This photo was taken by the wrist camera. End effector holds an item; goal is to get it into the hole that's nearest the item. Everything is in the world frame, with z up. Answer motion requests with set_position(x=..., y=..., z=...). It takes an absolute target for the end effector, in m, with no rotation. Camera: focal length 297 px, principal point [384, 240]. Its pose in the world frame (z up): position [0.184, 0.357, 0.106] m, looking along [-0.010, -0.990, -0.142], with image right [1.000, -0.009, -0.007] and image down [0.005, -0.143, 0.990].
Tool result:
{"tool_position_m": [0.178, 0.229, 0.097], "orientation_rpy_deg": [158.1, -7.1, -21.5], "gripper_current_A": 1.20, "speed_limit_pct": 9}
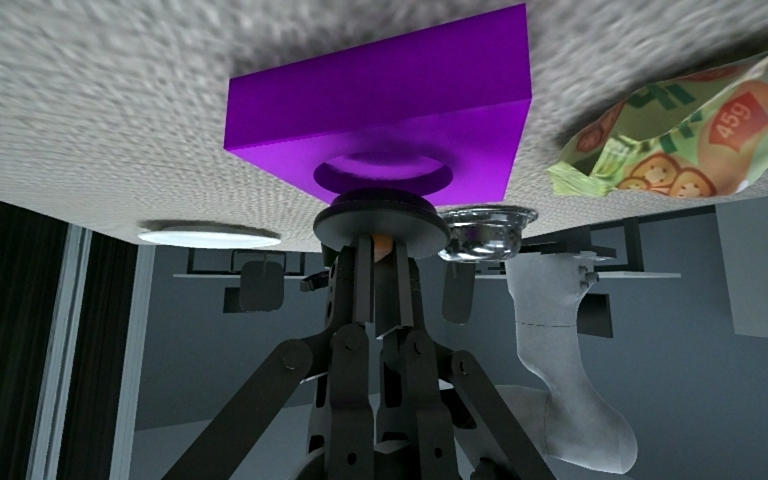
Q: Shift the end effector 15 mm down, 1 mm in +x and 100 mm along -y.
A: set_position(x=0.179, y=0.129, z=0.082)
